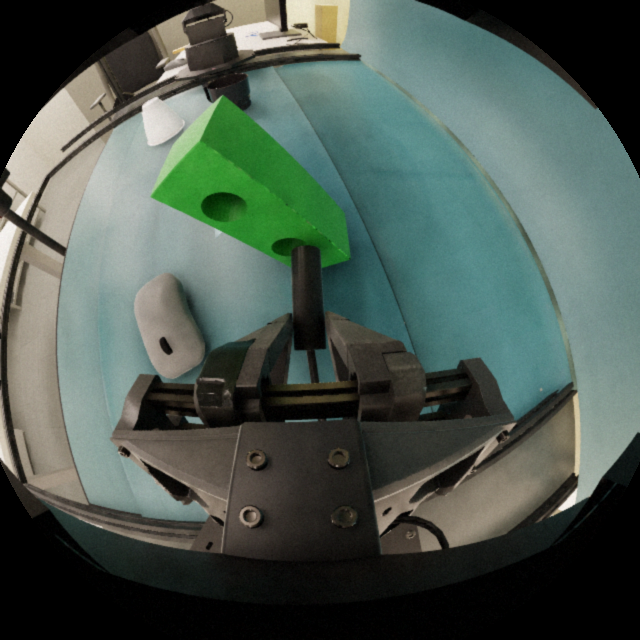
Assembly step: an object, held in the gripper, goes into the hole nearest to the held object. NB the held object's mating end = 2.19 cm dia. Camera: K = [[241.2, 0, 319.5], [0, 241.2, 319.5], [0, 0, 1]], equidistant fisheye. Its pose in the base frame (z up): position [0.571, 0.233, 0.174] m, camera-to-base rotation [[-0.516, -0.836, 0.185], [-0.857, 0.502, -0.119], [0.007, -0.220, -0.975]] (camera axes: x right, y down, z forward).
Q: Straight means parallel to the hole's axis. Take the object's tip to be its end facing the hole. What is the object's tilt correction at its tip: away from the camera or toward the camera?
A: The tip needs 5° away from the camera.
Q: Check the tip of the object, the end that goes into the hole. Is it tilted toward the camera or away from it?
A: Toward the camera
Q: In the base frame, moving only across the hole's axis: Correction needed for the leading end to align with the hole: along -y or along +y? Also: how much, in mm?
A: +y, 10.4 mm
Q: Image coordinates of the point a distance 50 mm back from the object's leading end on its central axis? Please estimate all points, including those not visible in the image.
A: [308, 318]
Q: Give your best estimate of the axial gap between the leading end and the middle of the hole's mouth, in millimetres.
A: 4.0 mm
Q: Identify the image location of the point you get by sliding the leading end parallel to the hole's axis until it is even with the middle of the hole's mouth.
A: [305, 246]
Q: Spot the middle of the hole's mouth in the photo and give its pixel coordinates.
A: [289, 247]
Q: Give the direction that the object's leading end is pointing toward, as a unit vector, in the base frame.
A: [0.88, -0.47, 0.10]
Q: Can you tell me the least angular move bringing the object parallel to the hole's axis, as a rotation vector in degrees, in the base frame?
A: [3, 5, 0]
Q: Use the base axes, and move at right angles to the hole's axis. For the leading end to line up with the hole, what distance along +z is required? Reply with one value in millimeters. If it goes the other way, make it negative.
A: -0.2
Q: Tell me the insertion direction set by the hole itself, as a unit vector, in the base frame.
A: [0.89, -0.46, 0.00]
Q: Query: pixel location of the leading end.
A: [305, 251]
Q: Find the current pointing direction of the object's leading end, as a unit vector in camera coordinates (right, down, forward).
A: [-0.06, -0.99, 0.13]
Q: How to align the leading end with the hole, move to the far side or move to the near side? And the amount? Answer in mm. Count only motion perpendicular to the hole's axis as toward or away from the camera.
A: far side, 1.0 mm
